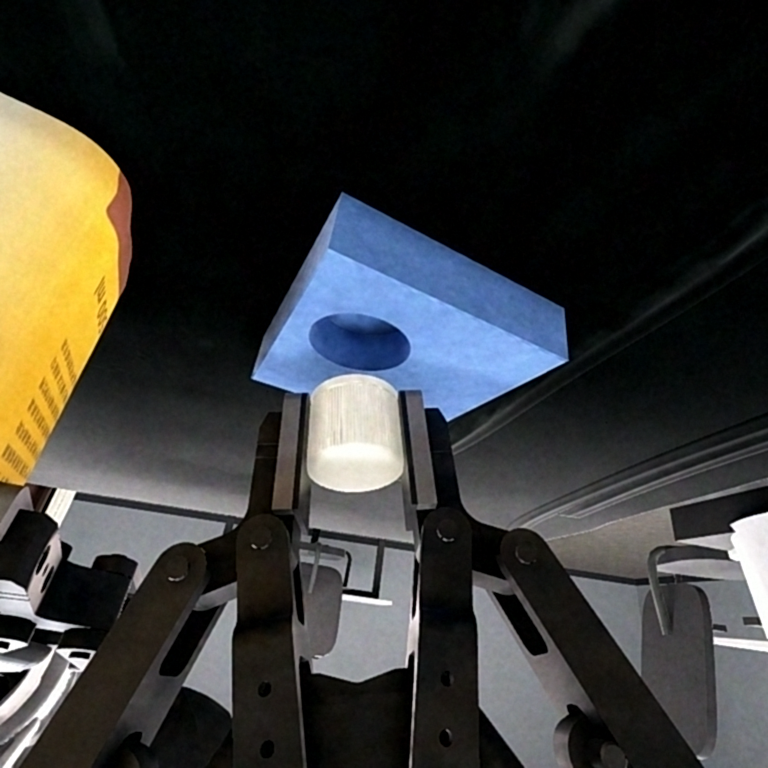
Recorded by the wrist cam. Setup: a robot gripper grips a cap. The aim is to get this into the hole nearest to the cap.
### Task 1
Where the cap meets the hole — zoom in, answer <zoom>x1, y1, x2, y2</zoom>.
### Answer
<zoom>240, 260, 500, 520</zoom>
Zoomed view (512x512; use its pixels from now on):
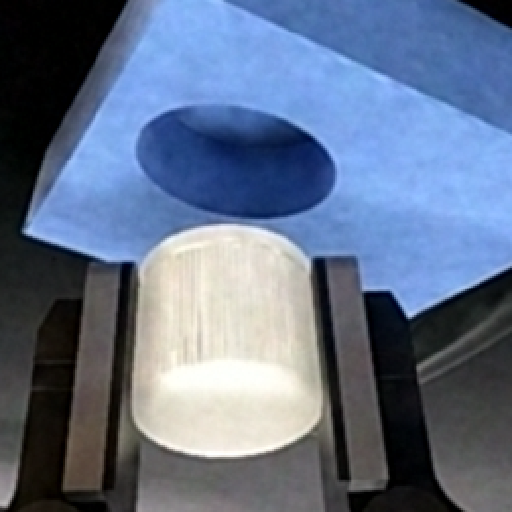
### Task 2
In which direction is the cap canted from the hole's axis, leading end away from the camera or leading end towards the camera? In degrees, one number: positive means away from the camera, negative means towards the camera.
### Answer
12
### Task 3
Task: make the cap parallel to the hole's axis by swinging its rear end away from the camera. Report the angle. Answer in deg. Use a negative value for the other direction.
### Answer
12
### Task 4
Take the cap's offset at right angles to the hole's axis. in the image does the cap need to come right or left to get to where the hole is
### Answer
left
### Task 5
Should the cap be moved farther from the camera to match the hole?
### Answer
No
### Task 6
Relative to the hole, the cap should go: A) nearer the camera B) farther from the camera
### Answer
A
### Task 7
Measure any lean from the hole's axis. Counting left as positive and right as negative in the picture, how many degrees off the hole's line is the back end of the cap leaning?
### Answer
-9°
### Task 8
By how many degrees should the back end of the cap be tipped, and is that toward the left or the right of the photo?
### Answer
9°, toward the left.
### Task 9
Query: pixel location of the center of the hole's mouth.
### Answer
(235, 167)
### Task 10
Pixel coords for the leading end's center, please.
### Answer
(225, 280)
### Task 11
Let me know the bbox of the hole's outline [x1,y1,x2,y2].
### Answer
[135, 104, 336, 218]
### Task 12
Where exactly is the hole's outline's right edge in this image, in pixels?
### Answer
(334, 185)
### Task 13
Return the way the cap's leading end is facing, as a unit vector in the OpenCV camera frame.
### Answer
[-0.06, -0.78, 0.63]
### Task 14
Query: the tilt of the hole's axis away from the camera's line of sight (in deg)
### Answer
58 degrees
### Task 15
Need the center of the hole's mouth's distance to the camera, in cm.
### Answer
13.8 cm
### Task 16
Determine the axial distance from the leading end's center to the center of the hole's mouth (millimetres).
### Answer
13.1 mm
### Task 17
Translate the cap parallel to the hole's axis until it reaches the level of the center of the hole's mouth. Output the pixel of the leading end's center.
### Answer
(237, 213)
